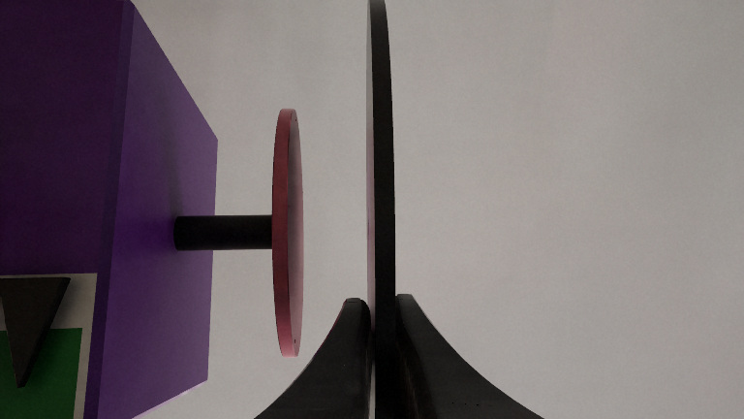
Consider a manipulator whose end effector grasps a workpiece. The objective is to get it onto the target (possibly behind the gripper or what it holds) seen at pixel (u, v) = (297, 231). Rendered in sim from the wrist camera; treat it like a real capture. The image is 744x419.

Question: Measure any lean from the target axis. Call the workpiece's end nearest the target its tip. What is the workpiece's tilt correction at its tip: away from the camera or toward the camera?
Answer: The tip needs 4° toward the camera.
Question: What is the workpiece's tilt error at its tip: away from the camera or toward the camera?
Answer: The tip is off by 4° away from the camera.
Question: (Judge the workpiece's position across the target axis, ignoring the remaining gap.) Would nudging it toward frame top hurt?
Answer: Yes
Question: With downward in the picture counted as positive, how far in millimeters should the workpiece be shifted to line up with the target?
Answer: +0.7 mm
